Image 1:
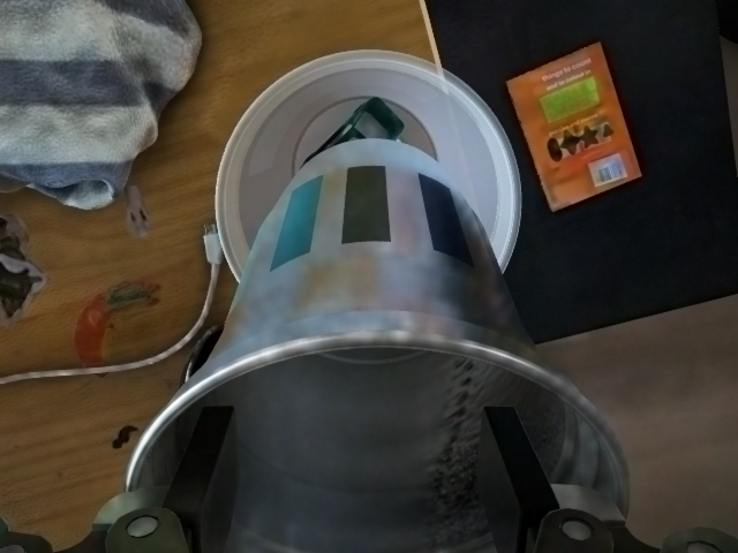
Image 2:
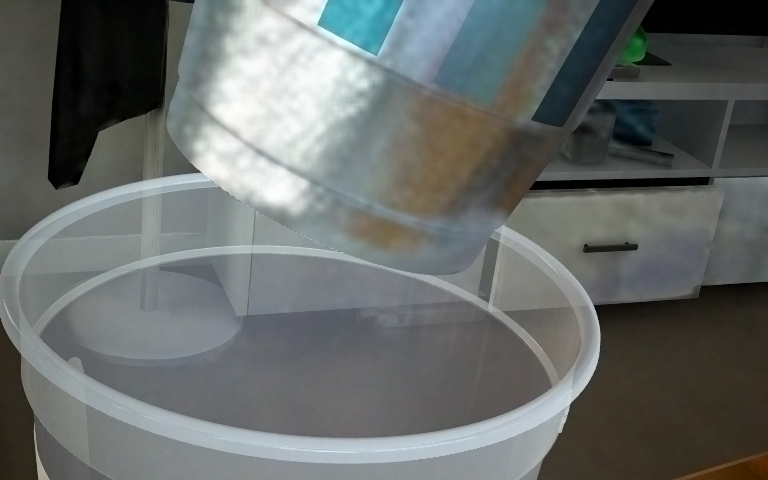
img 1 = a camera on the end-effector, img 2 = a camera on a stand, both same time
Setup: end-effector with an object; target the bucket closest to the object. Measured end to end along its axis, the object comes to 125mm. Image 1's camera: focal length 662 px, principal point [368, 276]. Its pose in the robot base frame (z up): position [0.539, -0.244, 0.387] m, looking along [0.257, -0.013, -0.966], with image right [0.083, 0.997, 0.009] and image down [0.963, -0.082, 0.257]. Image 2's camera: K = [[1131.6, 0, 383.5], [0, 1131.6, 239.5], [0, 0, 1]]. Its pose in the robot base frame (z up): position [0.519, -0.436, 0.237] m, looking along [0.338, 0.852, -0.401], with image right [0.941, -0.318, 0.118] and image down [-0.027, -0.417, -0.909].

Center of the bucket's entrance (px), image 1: [368, 210]
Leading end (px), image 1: [370, 223]
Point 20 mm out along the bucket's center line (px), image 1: [369, 220]
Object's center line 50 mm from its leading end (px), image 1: [373, 306]
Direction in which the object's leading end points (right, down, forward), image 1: [-0.02, -0.55, 0.84]
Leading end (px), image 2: [322, 189]
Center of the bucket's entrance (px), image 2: [307, 276]
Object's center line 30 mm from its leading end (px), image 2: [387, 46]
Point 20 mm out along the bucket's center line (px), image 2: [317, 182]
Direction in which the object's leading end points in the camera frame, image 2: [-0.41, 0.86, 0.29]
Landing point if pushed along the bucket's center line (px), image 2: [313, 275]
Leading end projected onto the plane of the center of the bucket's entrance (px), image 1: [370, 214]
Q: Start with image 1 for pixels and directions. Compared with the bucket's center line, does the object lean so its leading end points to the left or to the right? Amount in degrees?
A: Left, 0.4°
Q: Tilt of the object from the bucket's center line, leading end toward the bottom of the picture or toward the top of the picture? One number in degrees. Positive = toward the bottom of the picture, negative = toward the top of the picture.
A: -18.4
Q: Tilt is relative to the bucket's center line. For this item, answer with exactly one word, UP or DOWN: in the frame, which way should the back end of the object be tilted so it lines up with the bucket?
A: UP
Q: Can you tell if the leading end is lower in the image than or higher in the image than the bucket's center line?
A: Lower
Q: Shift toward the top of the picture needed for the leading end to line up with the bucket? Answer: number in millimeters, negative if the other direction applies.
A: 1
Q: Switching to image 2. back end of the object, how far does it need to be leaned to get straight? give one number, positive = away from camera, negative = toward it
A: -4.8°
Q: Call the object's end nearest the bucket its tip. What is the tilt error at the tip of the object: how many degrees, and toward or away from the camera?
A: 4.8° toward the camera
